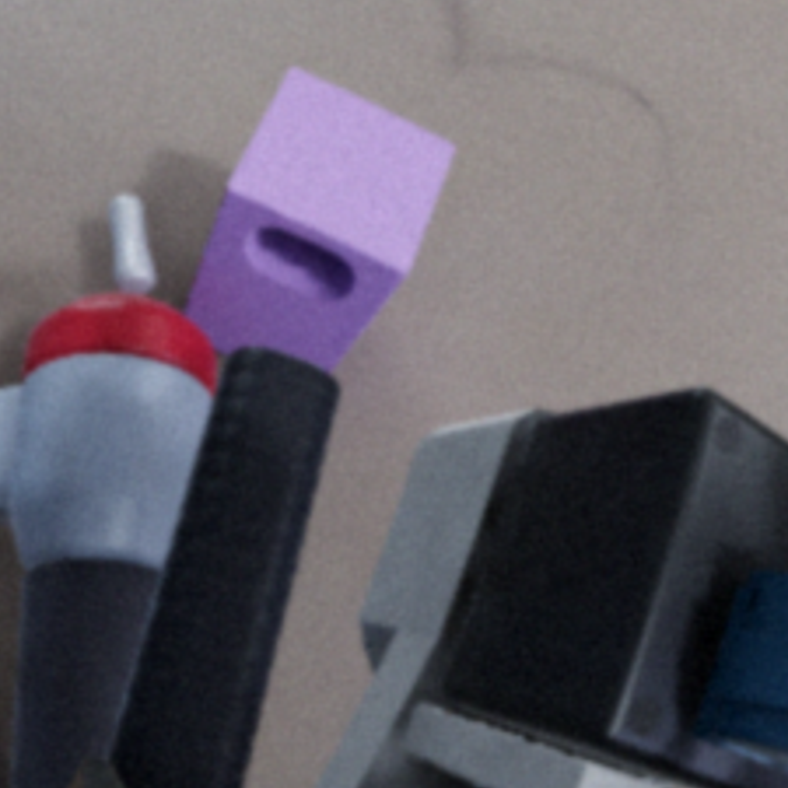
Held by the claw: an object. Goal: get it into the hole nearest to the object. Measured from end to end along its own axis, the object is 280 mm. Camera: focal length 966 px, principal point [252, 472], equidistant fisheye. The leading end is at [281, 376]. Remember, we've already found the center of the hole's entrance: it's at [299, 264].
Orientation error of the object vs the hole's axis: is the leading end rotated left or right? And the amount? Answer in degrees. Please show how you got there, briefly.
Leading end at [281, 376]
50 mm back along its center line: [232, 558]
If it were straight, that would be at [202, 561]
The difference has a component of 25.6 px right
At about 4.52 px/mm, that's 25.6 / 4.52 = 5.7 mm
Its back end leans asin(5.7 / 50) = 7° that way, so its leading end points left
Answer: 7° left
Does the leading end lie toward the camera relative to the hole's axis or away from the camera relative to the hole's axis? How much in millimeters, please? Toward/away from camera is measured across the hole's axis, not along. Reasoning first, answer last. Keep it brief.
Leading end at [281, 376], hole at [299, 264]
Gap along the axis ≈ 36.8 mm
Pushed straight in, it lands at [332, 259]
Its miss has a component of 17.9 px toward the camera
Scale that way ≈ 2.02 px/mm
Offset = 17.9 / 2.02 = 8.9 mm
Answer: 8.9 mm toward
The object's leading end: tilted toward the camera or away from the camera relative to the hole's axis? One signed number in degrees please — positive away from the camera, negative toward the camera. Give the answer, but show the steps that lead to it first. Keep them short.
If it were straight, the object would be seen about 65° from end-on
It's seen about 54° from end-on
Its back end leans 65 - 54 = 11° toward the camera, so its leading end points away from the camera
Answer: 11
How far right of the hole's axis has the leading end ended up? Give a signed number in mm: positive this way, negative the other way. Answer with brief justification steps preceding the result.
Leading end at [281, 376], hole at [299, 264]
Gap along the axis ≈ 36.8 mm
Pushed straight in, it lands at [332, 259]
Its miss has a component of 28.1 px right
Scale that way ≈ 3.8 px/mm
Offset = 28.1 / 3.8 = 7.4 mm
Answer: 7.4
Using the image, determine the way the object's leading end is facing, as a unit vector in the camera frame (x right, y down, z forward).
[0.23, -0.84, 0.49]
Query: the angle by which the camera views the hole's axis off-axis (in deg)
58
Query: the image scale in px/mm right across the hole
3.7
